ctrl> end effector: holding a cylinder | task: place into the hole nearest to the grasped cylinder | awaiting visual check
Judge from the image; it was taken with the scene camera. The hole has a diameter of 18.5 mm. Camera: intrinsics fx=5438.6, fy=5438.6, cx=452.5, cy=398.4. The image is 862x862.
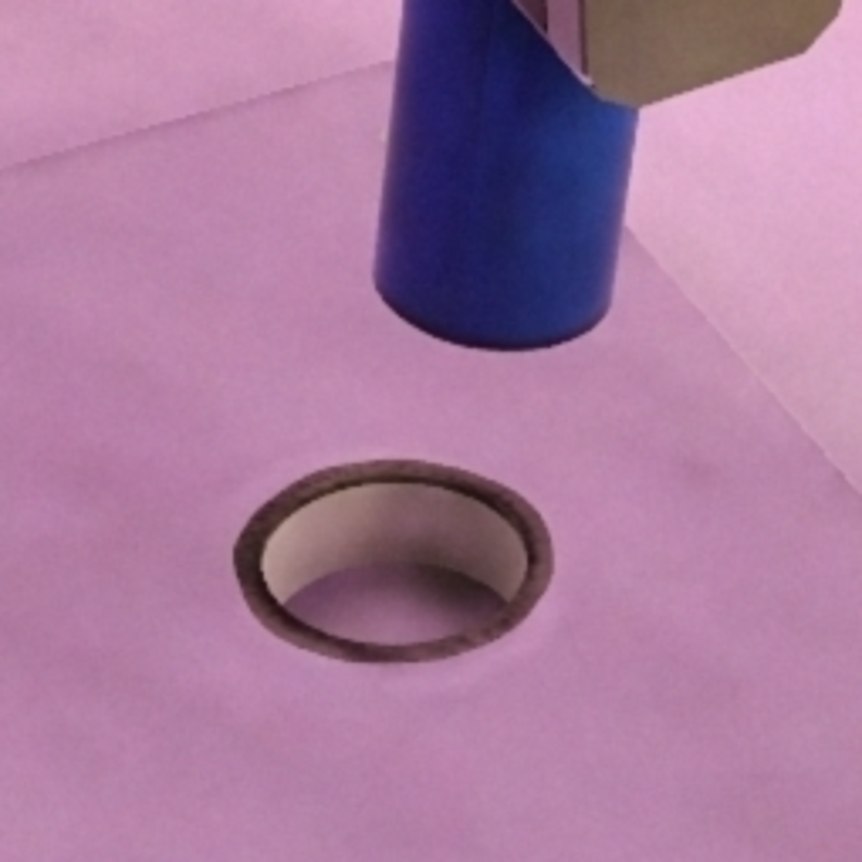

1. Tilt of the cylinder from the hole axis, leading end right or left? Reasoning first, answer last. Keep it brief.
Leading end at (492, 288)
10 mm back along its center line: (509, 158)
If it were straight, that would be at (493, 163)
The difference has a component of 16.5 px right
At about 15.55 px/mm, that's 16.5 / 15.55 = 1.1 mm
Its top leans asin(1.1 / 10) = 6° that way, so its leading end points left
Answer: Left
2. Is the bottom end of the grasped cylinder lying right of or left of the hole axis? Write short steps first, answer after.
Leading end at (492, 288), hole at (394, 558)
Gap along the axis ≈ 29.5 mm
Pushed straight in, it lands at (492, 632)
Its miss has a component of 97.1 px right
Scale that way ≈ 14.43 px/mm
Offset = 97.1 / 14.43 = 6.7 mm
Answer: Right
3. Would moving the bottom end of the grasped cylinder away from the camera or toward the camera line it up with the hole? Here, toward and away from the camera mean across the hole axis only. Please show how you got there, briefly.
Leading end at (492, 288), hole at (394, 558)
Gap along the axis ≈ 29.5 mm
Pushed straight in, it lands at (492, 632)
Its miss has a component of 74.8 px toward the camera
Scale that way ≈ 9.28 px/mm
Offset = 74.8 / 9.28 = 8.1 mm
Answer: Away
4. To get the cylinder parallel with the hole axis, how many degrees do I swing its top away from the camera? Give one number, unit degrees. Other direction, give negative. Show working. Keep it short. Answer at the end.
If it were straight, the cylinder would be seen about 53° from end-on
It's seen about 57° from end-on
Its top leans 57 - 53 = 4° away from the camera, so its leading end points toward the camera
Answer: -4
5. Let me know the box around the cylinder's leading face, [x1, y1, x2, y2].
[371, 221, 611, 357]
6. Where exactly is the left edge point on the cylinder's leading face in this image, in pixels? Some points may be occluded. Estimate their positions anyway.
(370, 277)
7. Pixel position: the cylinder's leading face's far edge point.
(490, 222)
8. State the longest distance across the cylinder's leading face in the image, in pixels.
241 px
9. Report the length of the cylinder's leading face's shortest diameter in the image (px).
133 px
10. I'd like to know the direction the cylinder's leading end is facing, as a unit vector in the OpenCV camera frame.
[-0.10, 0.82, 0.56]
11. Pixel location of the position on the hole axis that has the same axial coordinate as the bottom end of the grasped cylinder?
(390, 216)
